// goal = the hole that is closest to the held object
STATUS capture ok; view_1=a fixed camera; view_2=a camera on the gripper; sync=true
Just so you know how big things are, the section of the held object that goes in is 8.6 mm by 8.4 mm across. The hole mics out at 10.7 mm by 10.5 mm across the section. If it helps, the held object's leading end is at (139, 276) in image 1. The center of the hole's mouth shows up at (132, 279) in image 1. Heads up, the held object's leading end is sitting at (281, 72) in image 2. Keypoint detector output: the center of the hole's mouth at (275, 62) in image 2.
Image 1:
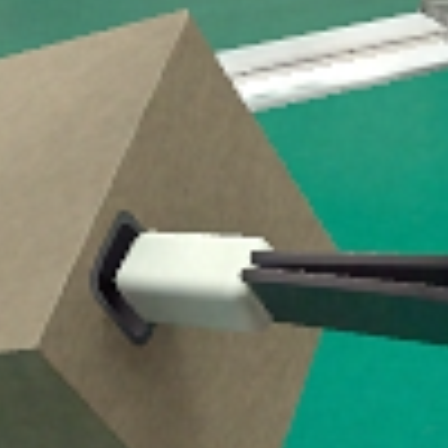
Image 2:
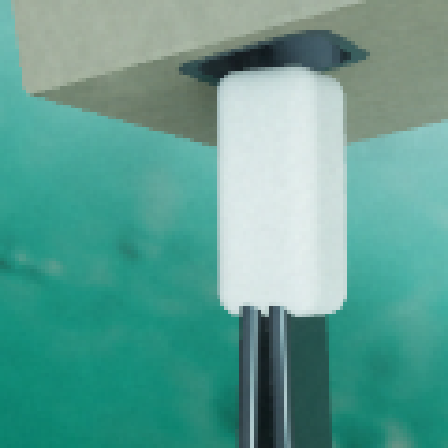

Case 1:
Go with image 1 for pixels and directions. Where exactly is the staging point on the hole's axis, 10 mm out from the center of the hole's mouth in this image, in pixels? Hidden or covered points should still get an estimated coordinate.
(201, 271)
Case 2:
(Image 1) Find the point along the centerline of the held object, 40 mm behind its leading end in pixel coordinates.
(439, 301)
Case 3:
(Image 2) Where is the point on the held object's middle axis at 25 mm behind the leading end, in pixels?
(285, 392)
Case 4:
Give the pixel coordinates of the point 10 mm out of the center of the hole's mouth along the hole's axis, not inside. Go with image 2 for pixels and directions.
(295, 185)
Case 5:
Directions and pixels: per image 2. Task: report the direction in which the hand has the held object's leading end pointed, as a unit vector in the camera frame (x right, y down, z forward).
[-0.01, -1.00, 0.07]
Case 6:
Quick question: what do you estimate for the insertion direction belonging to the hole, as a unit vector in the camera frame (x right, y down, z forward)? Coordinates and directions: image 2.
[-0.15, -0.97, 0.17]
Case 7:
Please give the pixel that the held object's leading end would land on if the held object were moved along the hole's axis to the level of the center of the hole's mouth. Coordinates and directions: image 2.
(279, 61)
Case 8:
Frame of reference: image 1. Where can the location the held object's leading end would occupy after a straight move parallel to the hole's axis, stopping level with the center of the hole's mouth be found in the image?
(133, 277)
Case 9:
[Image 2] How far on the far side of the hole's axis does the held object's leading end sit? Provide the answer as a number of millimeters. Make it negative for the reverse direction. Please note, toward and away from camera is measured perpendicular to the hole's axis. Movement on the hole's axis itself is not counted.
-0.1
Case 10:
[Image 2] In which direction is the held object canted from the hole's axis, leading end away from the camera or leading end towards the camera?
Towards
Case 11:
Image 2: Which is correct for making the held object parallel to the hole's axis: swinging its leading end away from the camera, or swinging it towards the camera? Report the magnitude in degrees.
Away, 5°
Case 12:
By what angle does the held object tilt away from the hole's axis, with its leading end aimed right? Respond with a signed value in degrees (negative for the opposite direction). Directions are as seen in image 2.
8
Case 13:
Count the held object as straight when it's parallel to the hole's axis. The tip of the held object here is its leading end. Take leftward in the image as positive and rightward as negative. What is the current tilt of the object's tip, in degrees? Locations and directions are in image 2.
-8°
